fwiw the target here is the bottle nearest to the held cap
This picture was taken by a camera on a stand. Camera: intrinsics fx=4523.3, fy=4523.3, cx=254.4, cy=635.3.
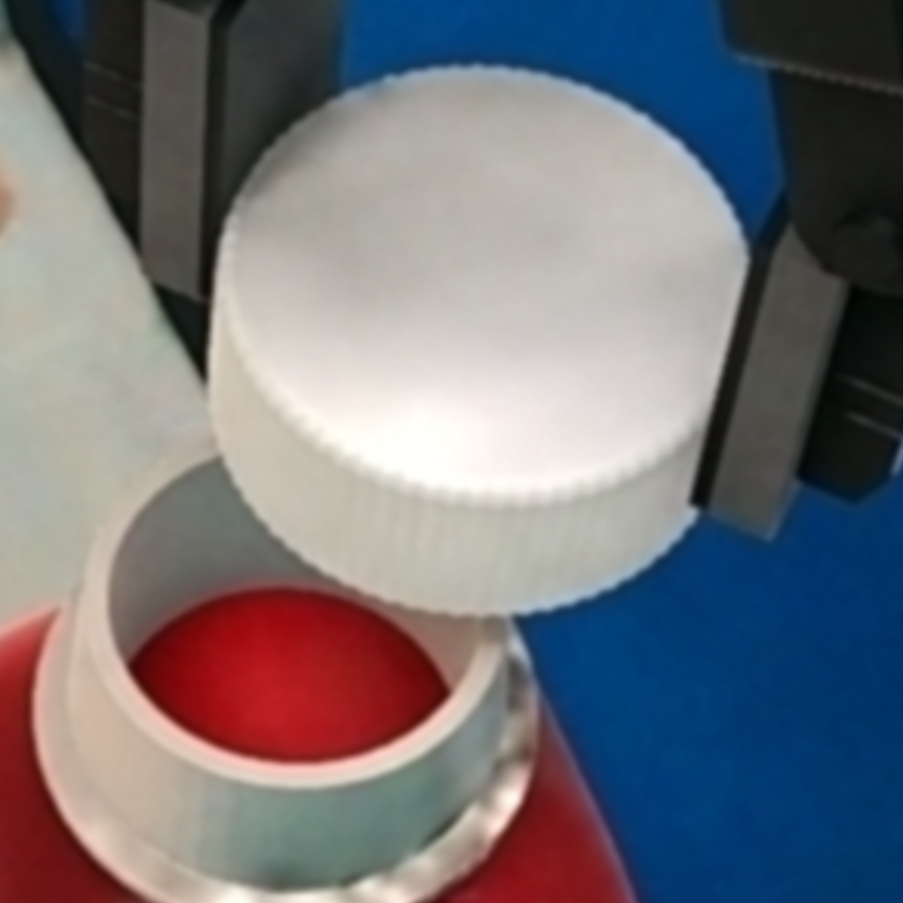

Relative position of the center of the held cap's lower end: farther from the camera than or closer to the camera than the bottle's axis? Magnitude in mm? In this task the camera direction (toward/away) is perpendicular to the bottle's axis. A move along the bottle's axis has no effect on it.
16 mm farther
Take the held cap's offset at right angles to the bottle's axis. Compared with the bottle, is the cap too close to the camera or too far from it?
Too far
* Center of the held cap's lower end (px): (469, 395)
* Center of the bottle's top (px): (295, 599)
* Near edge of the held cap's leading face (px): (445, 617)
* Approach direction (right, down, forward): [-0.04, 0.50, 0.86]
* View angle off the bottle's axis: 31°
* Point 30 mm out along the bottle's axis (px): (315, 385)
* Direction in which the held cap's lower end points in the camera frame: [-0.04, 0.52, 0.85]
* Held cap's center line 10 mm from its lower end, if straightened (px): (480, 323)
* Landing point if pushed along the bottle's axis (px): (463, 438)
